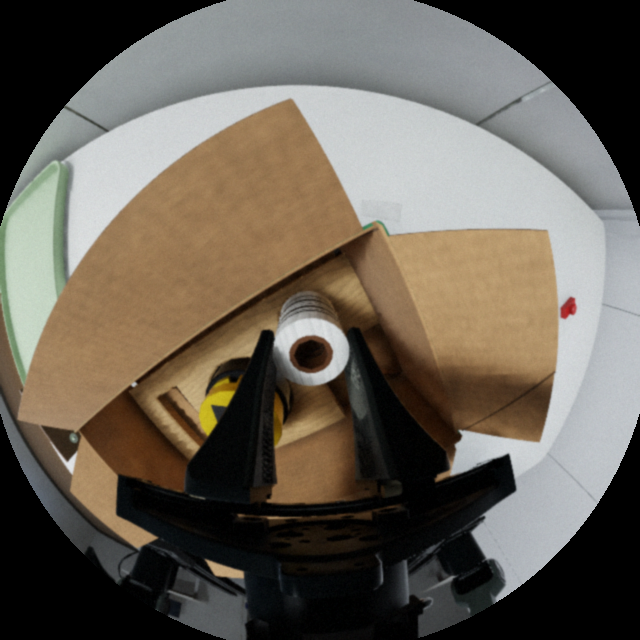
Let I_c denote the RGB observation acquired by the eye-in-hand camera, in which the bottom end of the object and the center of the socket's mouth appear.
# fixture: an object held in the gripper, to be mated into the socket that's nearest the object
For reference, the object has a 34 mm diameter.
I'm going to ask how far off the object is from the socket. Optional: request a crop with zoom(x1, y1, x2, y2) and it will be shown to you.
zoom(240, 260, 360, 380)
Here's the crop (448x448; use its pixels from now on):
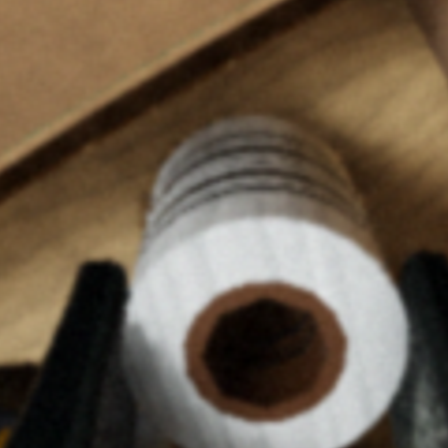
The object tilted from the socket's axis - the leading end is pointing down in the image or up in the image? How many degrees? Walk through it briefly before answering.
Leading end at (253,215)
30 mm back along its center line: (260,295)
If it were straight, that would be at (261,269)
The difference has a component of 25.7 px down in the image
At about 7.17 px/mm, that's 25.7 / 7.17 = 3.6 mm
Its tail end leans asin(3.6 / 30) = 7° that way, so its leading end points up in the image
Answer: Up, 7°
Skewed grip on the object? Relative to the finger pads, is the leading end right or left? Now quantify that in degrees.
0°
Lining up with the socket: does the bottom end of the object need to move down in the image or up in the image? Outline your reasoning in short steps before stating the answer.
Leading end at (253,215), socket at (251,227)
Gap along the axis ≈ 8.9 mm
Pushed straight in, it lands at (252,203)
Its miss has a component of 24.4 px up in the image
Scale that way ≈ 5.51 px/mm
Offset = 24.4 / 5.51 = 4.4 mm
Answer: Down
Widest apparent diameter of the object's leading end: 204 px
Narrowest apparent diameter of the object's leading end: 190 px
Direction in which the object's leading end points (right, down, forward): [-0.08, -0.36, 0.93]
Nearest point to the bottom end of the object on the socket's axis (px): (252,241)
